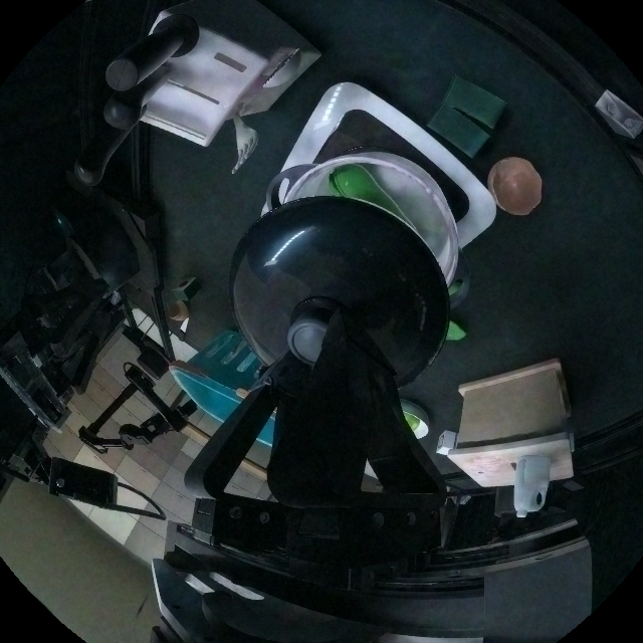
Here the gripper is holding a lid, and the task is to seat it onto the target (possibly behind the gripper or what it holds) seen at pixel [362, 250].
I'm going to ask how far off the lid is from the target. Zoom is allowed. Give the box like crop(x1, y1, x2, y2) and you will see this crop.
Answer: crop(190, 0, 590, 400)
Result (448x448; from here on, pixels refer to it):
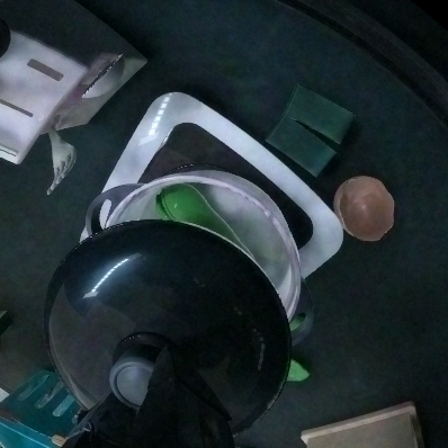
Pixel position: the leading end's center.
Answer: [159, 349]
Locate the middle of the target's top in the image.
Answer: [193, 280]
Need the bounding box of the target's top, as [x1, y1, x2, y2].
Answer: [100, 176, 300, 358]
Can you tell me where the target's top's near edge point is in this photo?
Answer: [242, 189]
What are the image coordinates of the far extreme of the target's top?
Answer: [159, 343]
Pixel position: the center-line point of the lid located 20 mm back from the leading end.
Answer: [146, 373]
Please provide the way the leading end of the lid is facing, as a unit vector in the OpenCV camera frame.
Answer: [0.29, -0.52, 0.80]
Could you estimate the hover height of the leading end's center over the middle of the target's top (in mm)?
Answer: 47.9
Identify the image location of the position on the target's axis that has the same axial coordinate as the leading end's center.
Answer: [163, 335]
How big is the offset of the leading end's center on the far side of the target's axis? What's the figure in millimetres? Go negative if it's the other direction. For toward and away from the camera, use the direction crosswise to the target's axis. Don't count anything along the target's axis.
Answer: 9.1
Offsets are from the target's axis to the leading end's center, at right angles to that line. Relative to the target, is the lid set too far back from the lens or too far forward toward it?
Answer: Too far back from the lens, 9.1 mm.
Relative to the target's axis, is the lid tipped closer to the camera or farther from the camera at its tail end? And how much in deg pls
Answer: 15° closer
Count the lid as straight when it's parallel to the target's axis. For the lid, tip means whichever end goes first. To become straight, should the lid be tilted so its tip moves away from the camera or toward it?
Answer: It should be tilted so its tip moves toward the camera.
